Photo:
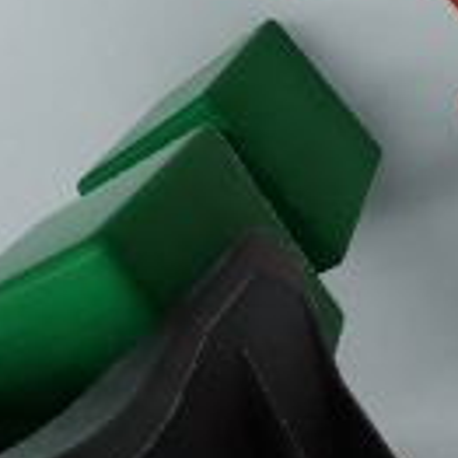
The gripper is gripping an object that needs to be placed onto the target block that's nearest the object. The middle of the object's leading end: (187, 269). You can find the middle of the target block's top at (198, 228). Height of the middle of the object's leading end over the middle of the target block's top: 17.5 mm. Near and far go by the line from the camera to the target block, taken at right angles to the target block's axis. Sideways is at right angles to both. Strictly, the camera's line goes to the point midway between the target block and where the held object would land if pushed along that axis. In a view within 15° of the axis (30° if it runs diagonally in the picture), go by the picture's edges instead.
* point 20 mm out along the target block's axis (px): (160, 282)
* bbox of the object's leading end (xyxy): [41, 117, 350, 387]
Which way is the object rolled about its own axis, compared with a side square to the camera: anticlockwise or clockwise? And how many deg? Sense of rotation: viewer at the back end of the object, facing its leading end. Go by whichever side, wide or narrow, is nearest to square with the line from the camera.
24.1° clockwise
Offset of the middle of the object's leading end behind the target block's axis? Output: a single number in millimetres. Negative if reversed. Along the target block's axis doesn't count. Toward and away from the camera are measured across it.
-5.6
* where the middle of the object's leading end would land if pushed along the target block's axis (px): (219, 221)
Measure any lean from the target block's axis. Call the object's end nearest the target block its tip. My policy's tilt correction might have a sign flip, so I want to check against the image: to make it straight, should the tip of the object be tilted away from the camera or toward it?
The tip should be tilted toward the camera.
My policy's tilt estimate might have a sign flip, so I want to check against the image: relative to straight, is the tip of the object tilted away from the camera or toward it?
The tip is tilted away from the camera.
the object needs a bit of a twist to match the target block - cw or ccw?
ccw
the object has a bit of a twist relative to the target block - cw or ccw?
cw
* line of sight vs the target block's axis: 45.2°
